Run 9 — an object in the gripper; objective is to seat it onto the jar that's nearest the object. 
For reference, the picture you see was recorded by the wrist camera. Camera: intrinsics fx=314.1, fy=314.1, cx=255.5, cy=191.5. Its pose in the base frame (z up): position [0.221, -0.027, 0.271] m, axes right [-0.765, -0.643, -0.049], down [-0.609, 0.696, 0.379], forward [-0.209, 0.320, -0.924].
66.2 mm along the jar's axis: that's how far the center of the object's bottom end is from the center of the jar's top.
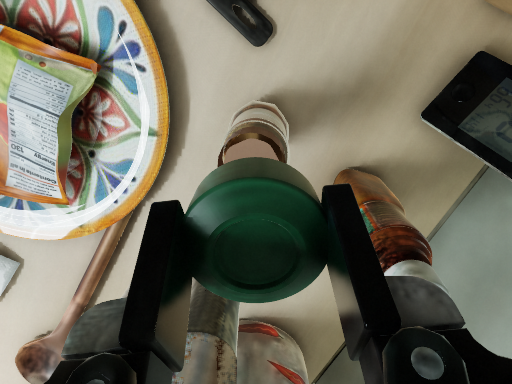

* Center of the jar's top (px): (250, 167)
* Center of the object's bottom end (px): (255, 217)
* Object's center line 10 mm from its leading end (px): (255, 235)
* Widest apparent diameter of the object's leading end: 129 px
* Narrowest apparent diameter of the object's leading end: 110 px
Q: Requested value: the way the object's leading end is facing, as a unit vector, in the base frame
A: [0.10, -0.03, -0.99]
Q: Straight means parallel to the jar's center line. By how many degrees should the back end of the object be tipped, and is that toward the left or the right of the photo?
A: 4°, toward the left.
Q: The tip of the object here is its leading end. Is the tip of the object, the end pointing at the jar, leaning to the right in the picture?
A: No
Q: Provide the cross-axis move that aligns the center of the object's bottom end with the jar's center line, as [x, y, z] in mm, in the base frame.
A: [1.2, 7.4, 0.0]
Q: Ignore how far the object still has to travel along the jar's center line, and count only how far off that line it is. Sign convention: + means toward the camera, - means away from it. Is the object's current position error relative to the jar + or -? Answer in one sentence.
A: The error is +.
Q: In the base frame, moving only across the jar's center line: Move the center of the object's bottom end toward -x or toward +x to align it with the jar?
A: +x
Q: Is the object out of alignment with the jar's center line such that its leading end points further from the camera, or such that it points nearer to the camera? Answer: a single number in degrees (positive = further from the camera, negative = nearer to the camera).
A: -4
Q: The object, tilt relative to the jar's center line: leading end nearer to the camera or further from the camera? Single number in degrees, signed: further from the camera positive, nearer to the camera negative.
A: -4
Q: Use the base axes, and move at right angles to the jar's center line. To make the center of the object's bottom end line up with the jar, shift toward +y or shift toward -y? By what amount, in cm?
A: +y, 0.74 cm
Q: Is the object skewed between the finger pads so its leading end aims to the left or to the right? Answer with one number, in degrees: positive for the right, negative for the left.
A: 1
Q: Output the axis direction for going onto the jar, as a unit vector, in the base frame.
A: [0.00, 0.00, -1.00]
